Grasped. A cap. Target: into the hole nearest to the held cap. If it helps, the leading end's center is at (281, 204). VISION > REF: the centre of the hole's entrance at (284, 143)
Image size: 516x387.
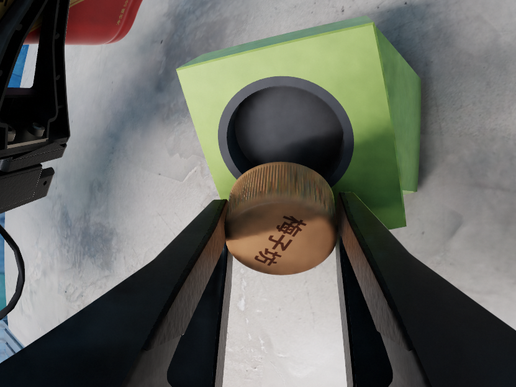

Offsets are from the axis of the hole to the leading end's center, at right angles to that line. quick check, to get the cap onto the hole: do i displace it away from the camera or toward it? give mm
toward the camera, 17.1 mm

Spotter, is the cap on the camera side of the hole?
No

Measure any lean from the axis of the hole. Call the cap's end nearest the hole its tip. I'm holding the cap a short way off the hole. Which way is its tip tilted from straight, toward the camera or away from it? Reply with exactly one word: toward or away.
toward

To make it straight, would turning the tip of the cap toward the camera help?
No

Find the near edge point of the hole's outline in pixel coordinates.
(298, 87)

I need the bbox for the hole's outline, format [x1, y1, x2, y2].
[226, 85, 344, 193]

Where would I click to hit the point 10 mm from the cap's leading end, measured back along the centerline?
(280, 228)

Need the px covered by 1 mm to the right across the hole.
3.6

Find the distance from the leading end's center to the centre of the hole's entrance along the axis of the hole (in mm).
4.3 mm

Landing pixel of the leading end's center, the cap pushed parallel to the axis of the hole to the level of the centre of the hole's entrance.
(283, 196)

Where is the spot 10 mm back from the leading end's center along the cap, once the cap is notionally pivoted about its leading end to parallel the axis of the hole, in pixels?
(276, 225)
